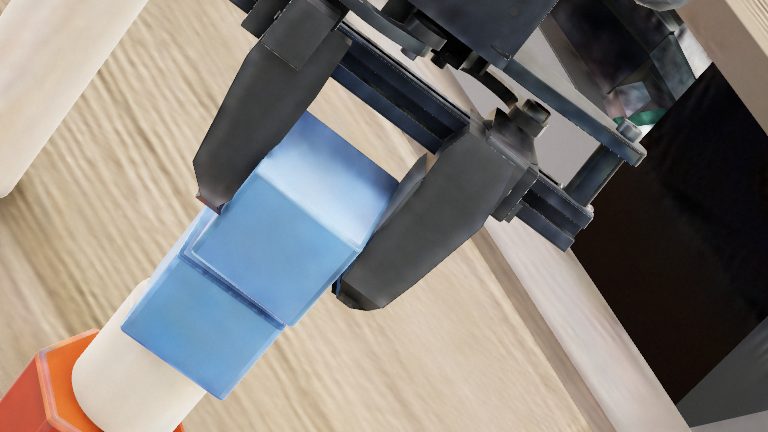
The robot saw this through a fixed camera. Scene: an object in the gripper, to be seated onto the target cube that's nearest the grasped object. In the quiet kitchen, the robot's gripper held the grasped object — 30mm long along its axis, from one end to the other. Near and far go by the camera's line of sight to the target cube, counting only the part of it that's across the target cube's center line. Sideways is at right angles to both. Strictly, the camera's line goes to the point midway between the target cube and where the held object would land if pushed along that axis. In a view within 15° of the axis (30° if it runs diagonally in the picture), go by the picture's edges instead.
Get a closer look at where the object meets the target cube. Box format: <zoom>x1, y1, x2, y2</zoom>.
<zoom>130, 140, 410, 420</zoom>
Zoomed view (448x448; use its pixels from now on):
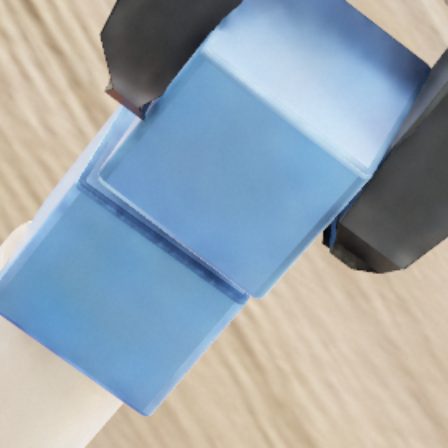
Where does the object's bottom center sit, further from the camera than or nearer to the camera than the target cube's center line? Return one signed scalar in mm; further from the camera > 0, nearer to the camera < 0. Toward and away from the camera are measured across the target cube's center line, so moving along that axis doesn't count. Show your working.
Bottom at [211, 187], target cube at [192, 189]
Gap along the axis ≈ 4.2 mm
Pushed straight on, it lands at [196, 205]
Its miss has a component of 10.0 px nearer to the camera
Scale that way ≈ 4.3 px/mm
Offset = 10.0 / 4.3 = 2.3 mm
Answer: -2.3
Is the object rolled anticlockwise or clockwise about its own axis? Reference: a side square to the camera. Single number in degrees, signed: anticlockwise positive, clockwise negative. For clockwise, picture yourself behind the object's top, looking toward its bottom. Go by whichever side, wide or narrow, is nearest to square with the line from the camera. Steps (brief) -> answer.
Across its bottom, its midline runs from [129, 125] to [292, 248]
Square to the camera, that would run from [133, 120] to [289, 253]
So it's rolled about 5° anticlockwise
Answer: +5
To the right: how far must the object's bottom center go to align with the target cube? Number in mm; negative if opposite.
-1.9
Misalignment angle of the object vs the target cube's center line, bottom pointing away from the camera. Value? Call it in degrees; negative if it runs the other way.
+2
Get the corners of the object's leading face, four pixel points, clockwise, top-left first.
[166, 71], [326, 193], [258, 306], [91, 180]
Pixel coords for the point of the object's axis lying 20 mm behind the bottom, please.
[283, 102]
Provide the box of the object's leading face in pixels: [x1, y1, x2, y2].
[91, 71, 326, 306]
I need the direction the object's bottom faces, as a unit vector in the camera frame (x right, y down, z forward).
[-0.53, 0.60, 0.60]
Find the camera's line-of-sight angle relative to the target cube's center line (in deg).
52
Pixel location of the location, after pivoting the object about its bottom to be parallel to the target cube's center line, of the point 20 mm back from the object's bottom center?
[284, 98]
